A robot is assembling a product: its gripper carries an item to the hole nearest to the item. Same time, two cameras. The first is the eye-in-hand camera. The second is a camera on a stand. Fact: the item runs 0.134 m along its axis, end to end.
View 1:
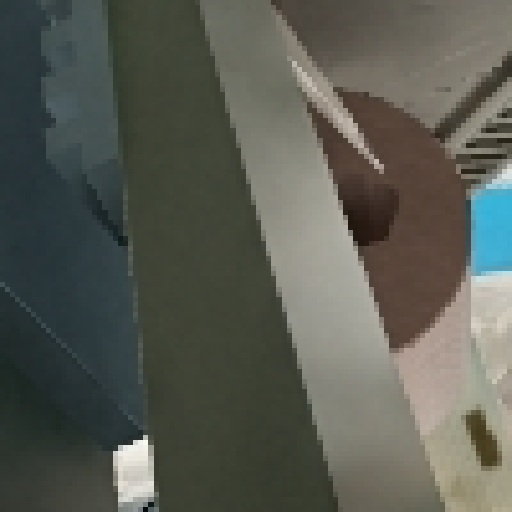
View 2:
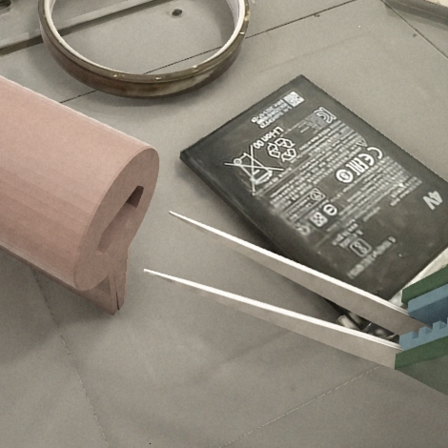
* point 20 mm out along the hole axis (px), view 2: x=192, y=257
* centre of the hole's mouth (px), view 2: x=120, y=219

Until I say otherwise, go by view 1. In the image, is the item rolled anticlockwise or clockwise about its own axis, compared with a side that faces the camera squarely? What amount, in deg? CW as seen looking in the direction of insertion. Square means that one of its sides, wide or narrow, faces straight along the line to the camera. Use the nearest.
clockwise, 21 degrees

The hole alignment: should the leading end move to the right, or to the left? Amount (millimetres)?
0.0 mm
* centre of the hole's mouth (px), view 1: x=316, y=222

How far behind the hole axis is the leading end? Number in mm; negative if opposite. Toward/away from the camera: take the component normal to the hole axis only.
0.5

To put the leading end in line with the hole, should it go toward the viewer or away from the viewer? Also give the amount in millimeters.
toward, 0.5 mm
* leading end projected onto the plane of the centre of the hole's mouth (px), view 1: x=315, y=219

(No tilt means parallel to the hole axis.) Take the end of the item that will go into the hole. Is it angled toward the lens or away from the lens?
Toward the lens

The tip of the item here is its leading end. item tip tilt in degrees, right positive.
10

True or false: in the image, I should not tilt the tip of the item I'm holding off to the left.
False
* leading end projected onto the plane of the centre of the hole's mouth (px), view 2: x=120, y=221
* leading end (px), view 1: x=307, y=189
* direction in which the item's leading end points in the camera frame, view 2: [-0.92, -0.37, 0.15]
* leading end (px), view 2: x=156, y=239
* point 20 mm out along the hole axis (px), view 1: x=300, y=162

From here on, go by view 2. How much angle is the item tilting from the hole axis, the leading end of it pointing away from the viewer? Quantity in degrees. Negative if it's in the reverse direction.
-11

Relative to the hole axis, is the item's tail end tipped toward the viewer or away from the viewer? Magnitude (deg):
away, 11 degrees

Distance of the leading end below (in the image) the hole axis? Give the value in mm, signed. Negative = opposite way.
0.2

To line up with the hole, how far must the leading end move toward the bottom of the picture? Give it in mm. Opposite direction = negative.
-0.2
